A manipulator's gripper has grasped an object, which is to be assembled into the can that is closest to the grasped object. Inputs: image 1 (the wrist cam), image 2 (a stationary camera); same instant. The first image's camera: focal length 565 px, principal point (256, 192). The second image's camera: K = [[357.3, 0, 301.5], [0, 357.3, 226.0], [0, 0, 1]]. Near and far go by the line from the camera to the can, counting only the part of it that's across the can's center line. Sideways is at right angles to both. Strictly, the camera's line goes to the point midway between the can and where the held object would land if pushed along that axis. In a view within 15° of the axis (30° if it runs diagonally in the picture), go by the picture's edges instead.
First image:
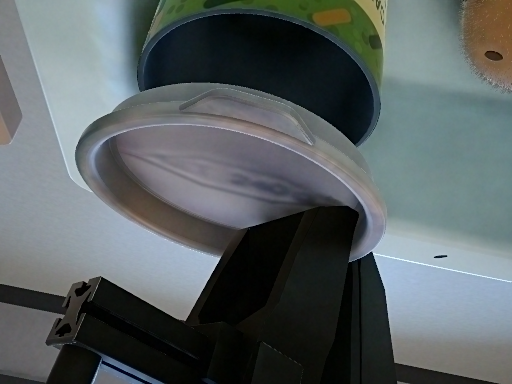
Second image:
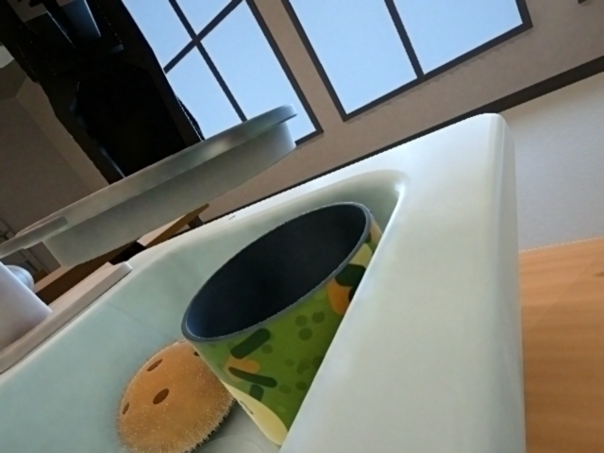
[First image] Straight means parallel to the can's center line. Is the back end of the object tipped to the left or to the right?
left
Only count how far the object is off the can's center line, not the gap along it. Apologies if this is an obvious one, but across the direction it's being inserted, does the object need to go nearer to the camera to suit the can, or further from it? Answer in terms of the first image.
further
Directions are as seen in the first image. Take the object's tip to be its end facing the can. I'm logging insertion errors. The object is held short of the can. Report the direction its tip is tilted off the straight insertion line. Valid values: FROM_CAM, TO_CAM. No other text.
TO_CAM
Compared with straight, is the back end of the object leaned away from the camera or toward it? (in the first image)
Away from the camera
